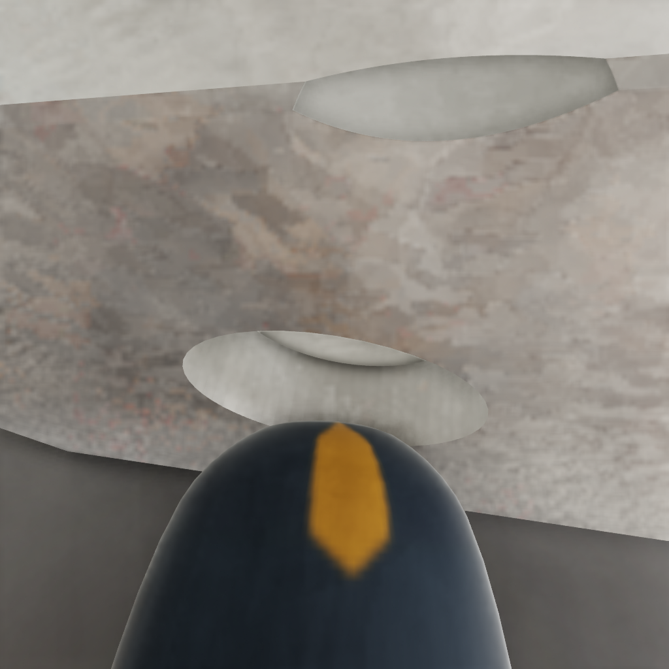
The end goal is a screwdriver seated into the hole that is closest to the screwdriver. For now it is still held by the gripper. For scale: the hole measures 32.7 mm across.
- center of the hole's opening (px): (331, 404)
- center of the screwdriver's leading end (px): (328, 430)
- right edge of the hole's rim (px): (477, 430)
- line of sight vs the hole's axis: 72 deg
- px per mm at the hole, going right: 9.0
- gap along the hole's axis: 2.9 mm
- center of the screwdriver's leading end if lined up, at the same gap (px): (327, 429)
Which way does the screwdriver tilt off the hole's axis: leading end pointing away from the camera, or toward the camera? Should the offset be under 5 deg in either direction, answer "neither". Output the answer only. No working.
neither
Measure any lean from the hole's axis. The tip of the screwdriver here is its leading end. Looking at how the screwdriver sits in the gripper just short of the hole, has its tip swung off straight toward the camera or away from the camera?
Its tip has swung 3° toward the camera.
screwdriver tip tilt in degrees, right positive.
-6
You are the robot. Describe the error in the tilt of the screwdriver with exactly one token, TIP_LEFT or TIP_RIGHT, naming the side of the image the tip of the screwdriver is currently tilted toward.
TIP_LEFT
